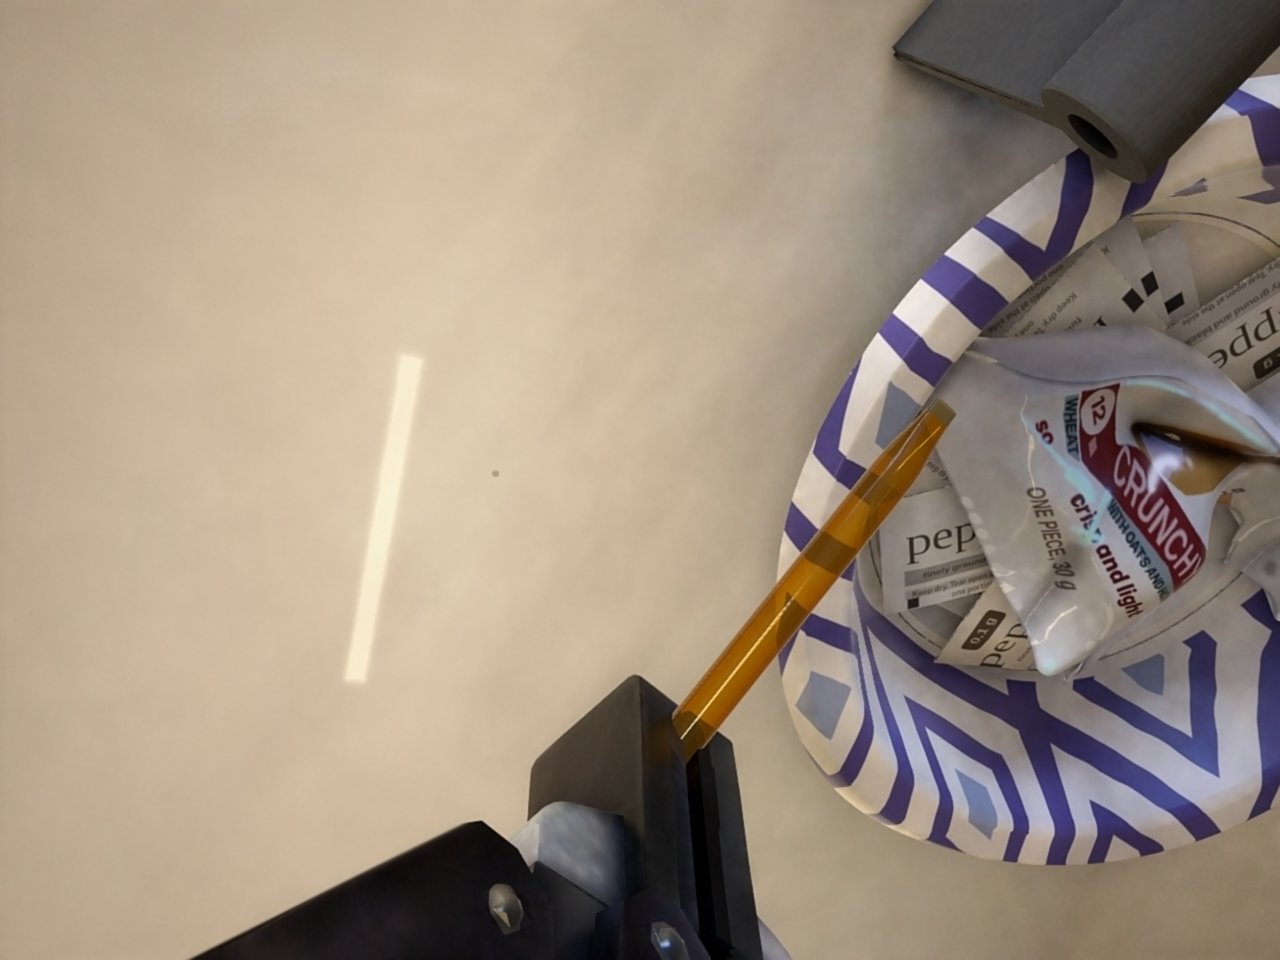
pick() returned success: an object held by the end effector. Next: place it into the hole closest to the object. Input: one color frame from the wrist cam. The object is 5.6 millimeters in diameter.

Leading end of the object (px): (946, 406)
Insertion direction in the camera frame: [0.66, -0.72, -0.21]
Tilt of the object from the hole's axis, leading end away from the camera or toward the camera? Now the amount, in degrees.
12 deg away
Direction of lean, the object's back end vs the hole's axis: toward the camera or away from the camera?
Toward
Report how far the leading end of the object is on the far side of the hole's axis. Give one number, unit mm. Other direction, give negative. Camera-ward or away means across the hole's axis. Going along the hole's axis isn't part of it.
-0.1
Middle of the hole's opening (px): (1092, 136)
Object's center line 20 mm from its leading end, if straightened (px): (834, 519)
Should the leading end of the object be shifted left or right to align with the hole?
Left
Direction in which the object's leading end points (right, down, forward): [0.62, -0.78, 0.00]
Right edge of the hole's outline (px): (1117, 158)
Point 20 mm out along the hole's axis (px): (971, 263)
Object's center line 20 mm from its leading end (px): (846, 531)
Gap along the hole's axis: 34.6 mm
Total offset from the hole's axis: 10.0 mm
